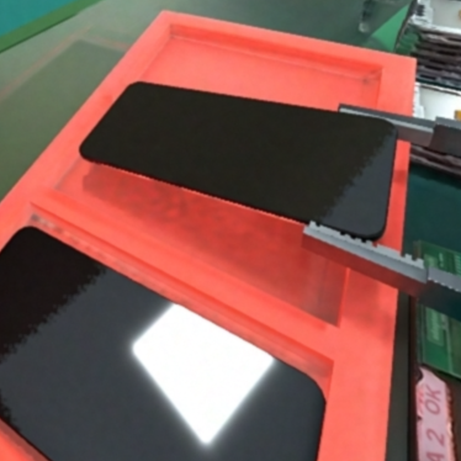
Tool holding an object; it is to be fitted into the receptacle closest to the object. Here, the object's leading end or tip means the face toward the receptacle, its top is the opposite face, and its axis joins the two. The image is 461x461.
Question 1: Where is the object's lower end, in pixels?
(223, 145)
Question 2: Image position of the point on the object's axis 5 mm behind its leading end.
(222, 139)
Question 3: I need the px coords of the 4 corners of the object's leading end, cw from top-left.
(134, 86), (398, 129), (382, 251), (76, 159)
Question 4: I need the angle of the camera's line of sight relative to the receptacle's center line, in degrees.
38°
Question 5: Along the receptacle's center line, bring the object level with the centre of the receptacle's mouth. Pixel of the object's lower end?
(222, 168)
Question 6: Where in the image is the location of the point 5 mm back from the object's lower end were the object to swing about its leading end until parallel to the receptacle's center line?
(223, 139)
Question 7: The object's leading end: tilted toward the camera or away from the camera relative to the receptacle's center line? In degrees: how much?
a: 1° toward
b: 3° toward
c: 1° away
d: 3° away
b
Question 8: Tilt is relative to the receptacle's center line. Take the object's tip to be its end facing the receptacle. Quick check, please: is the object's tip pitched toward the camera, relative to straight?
Yes
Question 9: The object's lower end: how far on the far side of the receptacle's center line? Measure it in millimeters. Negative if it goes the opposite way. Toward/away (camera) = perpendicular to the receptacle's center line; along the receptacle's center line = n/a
10
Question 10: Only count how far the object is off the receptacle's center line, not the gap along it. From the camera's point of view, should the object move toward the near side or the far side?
Toward the near side.
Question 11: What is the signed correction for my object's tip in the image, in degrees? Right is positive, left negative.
-9°
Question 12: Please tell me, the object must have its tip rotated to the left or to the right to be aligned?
To the left.
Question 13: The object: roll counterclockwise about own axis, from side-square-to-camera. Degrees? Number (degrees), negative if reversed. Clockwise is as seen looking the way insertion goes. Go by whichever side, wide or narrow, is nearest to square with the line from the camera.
-27
